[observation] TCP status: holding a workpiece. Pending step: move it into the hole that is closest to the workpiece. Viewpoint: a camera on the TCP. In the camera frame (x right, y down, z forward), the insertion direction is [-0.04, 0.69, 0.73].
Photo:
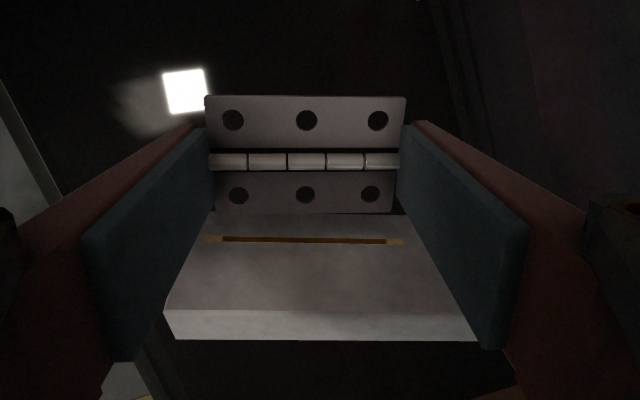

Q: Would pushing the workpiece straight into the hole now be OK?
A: No. Swing the workpiece's back end 17° toward the camera, pivoting on its leading end. Turn it 3° clockwise, as seen from its back end. Then push it straight in.

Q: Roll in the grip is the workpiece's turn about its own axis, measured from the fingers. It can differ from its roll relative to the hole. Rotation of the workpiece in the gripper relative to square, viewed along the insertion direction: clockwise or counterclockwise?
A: Counterclockwise
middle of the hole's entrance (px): [305, 240]
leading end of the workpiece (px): [305, 212]
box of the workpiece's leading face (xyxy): [216, 210, 391, 215]
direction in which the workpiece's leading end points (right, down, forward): [-0.03, 0.87, 0.49]
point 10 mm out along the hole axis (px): [305, 218]
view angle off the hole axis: 38°
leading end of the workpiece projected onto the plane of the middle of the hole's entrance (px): [304, 239]
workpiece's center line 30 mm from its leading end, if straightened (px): [307, 125]
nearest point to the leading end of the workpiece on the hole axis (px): [306, 213]
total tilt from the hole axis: 17°
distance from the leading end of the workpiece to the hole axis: 0.3 mm
